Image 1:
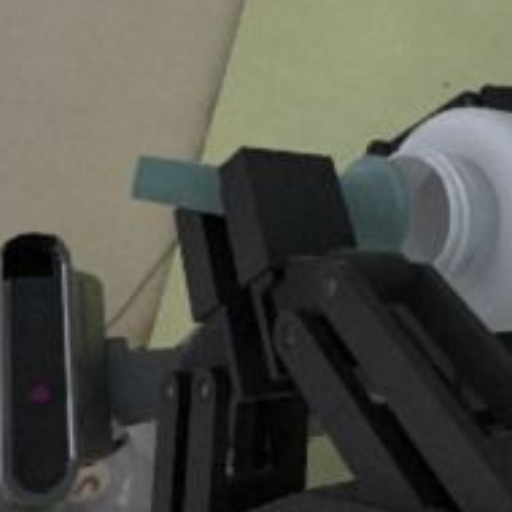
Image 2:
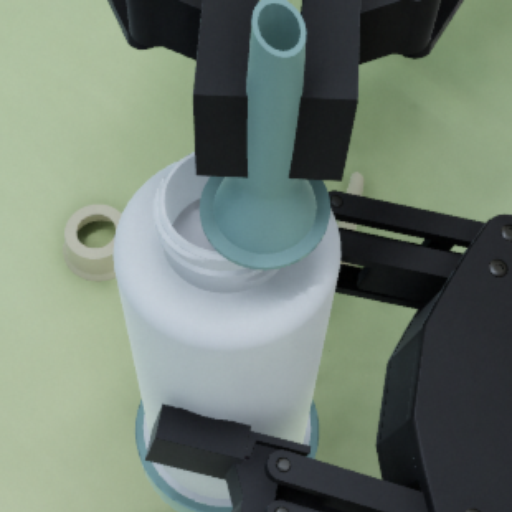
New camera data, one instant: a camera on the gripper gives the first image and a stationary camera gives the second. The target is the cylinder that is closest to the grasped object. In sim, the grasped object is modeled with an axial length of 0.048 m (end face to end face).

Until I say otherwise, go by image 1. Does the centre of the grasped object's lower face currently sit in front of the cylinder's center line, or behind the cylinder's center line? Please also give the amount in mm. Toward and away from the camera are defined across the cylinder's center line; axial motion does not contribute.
7.4 mm behind
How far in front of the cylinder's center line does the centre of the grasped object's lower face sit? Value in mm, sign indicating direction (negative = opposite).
-7.4
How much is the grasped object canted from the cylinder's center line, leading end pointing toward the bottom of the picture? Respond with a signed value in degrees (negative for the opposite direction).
+4.3
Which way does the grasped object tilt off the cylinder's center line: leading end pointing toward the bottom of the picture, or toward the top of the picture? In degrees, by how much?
4.3° down
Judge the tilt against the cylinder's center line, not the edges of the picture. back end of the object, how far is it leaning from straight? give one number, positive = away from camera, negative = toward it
+3.2°
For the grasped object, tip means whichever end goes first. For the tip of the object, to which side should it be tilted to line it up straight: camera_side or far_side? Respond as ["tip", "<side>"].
["tip", "far_side"]
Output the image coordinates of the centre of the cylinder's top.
[404, 214]
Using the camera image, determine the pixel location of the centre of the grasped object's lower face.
[369, 214]
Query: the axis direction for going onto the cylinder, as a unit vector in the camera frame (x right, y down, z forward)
[0.76, 0.15, 0.63]
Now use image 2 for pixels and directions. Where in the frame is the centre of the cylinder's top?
[226, 198]
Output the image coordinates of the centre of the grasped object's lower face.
[264, 210]
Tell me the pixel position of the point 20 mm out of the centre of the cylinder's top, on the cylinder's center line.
[225, 122]
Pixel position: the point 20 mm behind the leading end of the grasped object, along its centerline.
[269, 145]
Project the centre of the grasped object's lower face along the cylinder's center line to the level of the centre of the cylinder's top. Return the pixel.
[264, 215]
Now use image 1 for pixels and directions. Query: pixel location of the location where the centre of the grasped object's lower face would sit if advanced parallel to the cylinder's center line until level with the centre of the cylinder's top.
[375, 214]
